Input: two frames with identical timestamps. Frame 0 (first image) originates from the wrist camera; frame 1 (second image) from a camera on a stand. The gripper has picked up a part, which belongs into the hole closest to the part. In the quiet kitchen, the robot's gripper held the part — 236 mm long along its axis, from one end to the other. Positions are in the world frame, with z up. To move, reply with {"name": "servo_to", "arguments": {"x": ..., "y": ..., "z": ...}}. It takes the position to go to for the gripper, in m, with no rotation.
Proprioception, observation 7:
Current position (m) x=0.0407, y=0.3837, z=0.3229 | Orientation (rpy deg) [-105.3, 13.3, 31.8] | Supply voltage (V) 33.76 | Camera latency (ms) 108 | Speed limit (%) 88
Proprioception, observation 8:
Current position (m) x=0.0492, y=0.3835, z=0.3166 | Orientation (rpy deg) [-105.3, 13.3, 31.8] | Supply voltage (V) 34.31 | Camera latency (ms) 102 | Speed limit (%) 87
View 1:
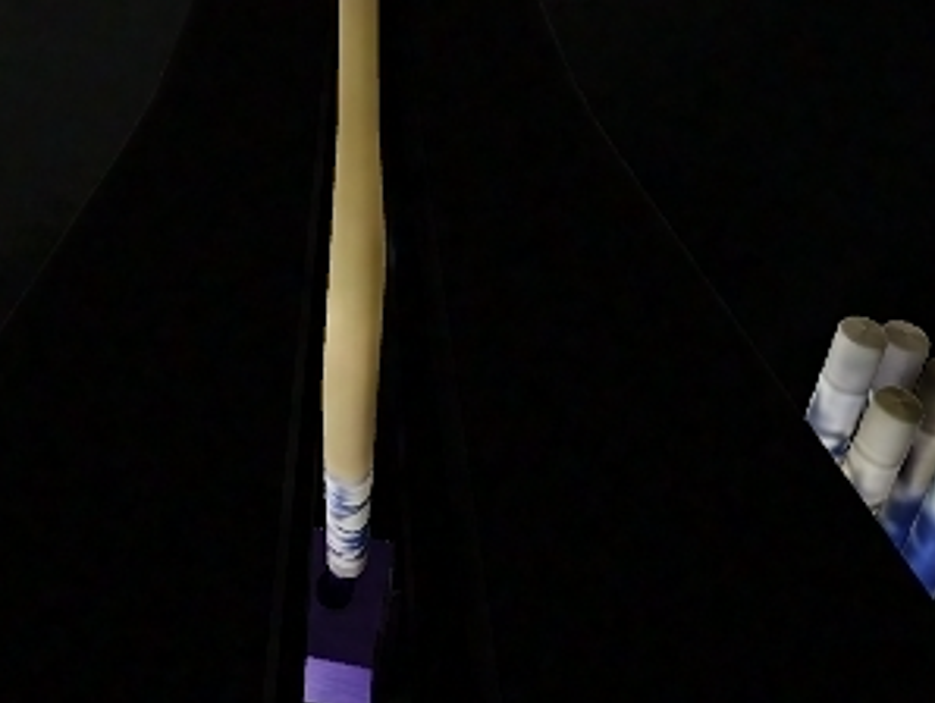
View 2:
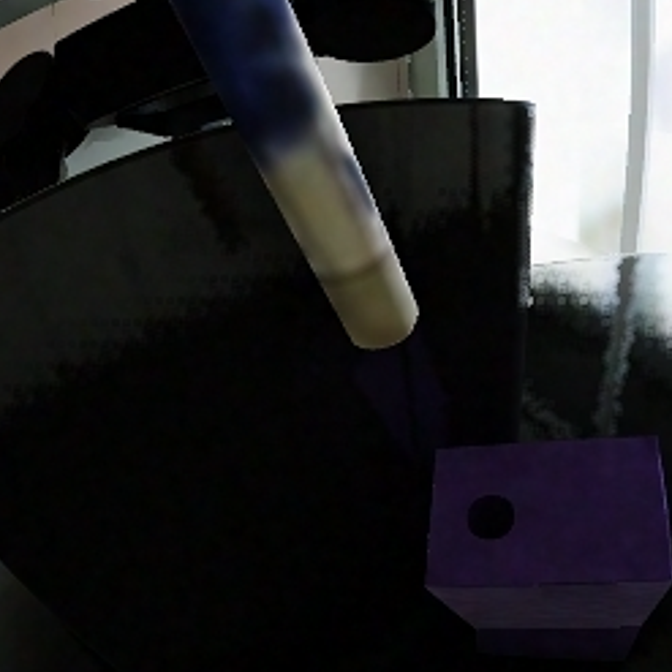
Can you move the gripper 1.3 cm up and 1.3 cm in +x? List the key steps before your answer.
Now at x=0.0492, y=0.3835, z=0.3166
Move by x=0.0130, y=0.0000, z=0.0130
x: 0.0492 + 0.0130 = 0.0622
y: 0.3835 + 0.0000 = 0.3835
z: 0.3166 + 0.0130 = 0.3296
So: {"name": "servo_to", "arguments": {"x": 0.0622, "y": 0.3835, "z": 0.3296}}
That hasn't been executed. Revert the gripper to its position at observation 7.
{"name": "servo_to", "arguments": {"x": 0.0407, "y": 0.3837, "z": 0.3229}}
